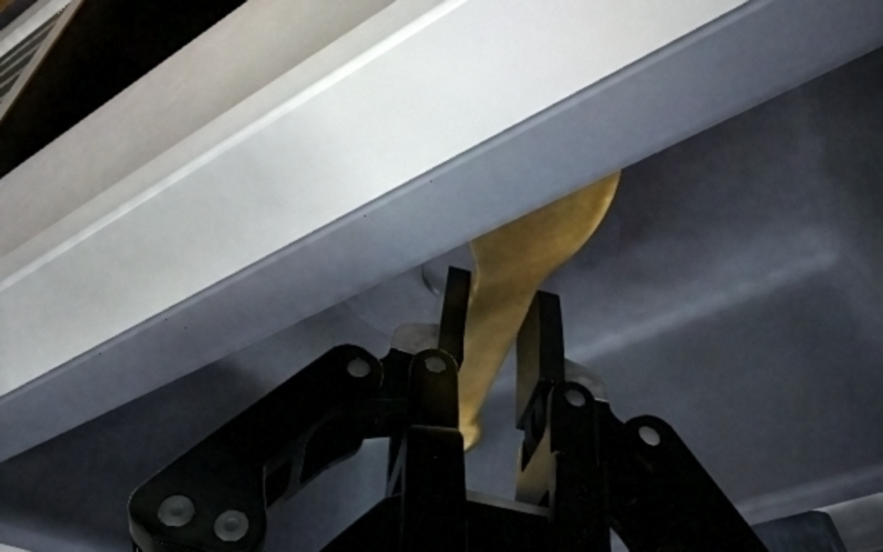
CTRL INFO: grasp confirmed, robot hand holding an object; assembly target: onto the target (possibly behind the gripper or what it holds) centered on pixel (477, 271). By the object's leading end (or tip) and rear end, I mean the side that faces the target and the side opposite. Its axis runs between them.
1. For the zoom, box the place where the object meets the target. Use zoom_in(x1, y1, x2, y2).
zoom_in(290, 0, 790, 500)
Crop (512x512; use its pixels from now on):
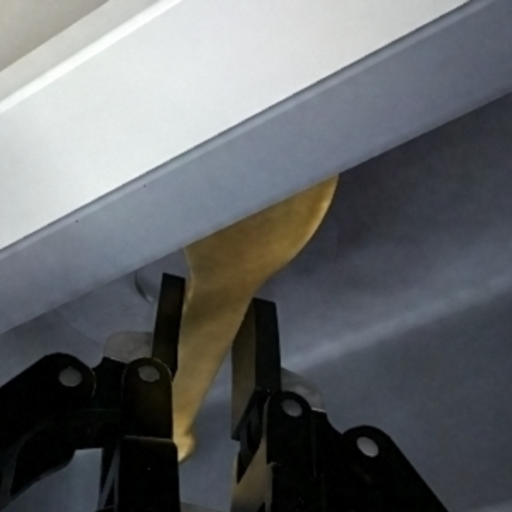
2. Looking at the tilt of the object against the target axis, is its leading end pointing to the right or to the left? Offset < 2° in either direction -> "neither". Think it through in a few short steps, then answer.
Leading end at (198, 316)
10 mm back along its center line: (205, 340)
If it were straight, that would be at (202, 341)
The difference has a component of 2.7 px to the right
At about 3.27 px/mm, that's 2.7 / 3.27 = 0.8 mm
Its rear end leans asin(0.8 / 10) = 5° that way, so its leading end points to the left
=> left
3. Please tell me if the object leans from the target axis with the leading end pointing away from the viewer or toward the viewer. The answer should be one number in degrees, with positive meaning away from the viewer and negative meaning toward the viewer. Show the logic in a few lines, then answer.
If it were straight, the object would be seen about 52° from end-on
It's seen about 50° from end-on
Its rear end leans 52 - 50 = 2° toward the viewer, so its leading end points away from the viewer
=> 2
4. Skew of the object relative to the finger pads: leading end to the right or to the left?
left
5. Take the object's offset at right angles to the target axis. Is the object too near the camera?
No
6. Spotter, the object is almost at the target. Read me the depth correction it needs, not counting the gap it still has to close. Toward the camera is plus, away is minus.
+4.5 mm
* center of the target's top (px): (191, 277)
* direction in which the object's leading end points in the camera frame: [-0.16, -0.70, 0.70]
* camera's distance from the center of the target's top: 20.7 cm
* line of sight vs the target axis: 48°
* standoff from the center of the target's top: 12.6 mm
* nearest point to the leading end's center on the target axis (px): (196, 307)
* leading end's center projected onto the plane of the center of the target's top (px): (193, 286)
